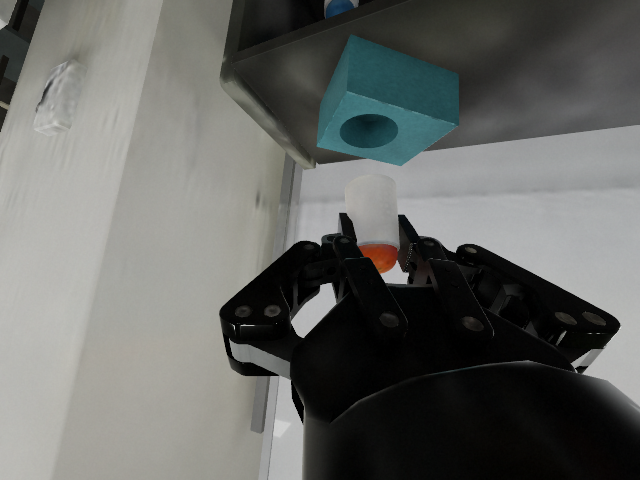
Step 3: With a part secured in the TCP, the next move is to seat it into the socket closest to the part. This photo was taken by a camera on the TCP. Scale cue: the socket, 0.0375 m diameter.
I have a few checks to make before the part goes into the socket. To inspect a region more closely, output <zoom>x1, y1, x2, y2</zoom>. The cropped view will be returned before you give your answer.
<zoom>290, 90, 500, 300</zoom>
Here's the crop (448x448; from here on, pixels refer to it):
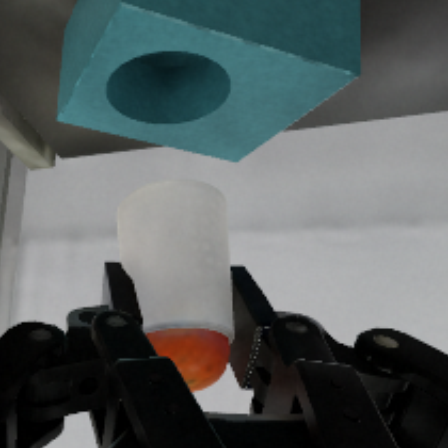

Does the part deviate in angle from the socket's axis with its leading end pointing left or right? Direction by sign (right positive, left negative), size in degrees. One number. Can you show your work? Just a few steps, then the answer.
Leading end at x=170, y=208
50 mm back along its center line: x=180, y=358
If it were straight, that would be at x=162, y=364
The difference has a component of 16.4 px right
At about 3.46 px/mm, that's 16.4 / 3.46 = 4.7 mm
Its back end leans asin(4.7 / 50) = 5° that way, so its leading end points left
Final answer: -5

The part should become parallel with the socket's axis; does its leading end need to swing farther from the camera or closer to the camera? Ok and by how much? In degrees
closer, 11°

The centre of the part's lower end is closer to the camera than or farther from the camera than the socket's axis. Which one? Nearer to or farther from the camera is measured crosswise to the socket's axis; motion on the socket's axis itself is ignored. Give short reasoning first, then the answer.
Leading end at x=170, y=208, socket at x=166, y=91
Gap along the axis ≈ 32.1 mm
Pushed straight in, it lands at x=175, y=116
Its miss has a component of 24.8 px farther from the camera
Scale that way ≈ 1.79 px/mm
Offset = 24.8 / 1.79 = 13.9 mm
Final answer: farther
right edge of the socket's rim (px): x=230, y=90
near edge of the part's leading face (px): x=171, y=176
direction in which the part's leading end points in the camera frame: [0.02, -0.93, 0.36]
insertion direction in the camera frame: [0.08, -0.98, 0.17]
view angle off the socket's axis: 57°
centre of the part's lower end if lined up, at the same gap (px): x=161, y=190
